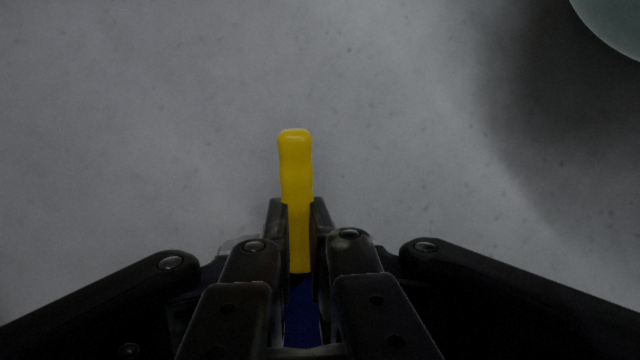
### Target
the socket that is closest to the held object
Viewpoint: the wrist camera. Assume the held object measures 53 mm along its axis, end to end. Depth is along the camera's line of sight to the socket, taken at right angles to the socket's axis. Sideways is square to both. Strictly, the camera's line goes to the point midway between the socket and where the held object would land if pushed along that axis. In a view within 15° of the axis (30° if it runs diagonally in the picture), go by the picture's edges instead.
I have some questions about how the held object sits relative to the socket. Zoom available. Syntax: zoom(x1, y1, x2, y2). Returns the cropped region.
zoom(200, 100, 400, 300)
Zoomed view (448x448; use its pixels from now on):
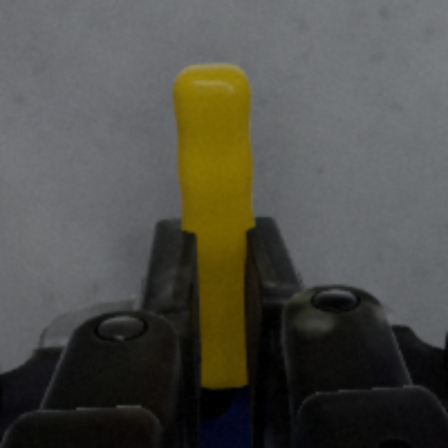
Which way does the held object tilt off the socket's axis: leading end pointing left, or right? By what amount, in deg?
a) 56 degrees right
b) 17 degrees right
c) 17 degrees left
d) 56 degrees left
c
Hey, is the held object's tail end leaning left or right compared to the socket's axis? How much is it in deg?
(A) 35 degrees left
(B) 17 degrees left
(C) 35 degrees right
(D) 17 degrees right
D
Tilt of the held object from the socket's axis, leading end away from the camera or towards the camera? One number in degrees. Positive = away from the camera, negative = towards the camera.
-8
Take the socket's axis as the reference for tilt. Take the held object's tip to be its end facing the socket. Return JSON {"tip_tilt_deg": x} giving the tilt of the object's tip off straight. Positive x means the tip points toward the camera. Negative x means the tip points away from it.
{"tip_tilt_deg": 8}
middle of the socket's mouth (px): (192, 391)
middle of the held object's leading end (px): (225, 376)
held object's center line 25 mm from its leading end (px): (218, 240)
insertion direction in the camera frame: [0.26, 0.83, 0.49]
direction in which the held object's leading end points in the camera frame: [0.03, 0.95, 0.30]
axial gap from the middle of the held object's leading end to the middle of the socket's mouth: 1.5 mm
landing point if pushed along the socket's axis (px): (228, 382)
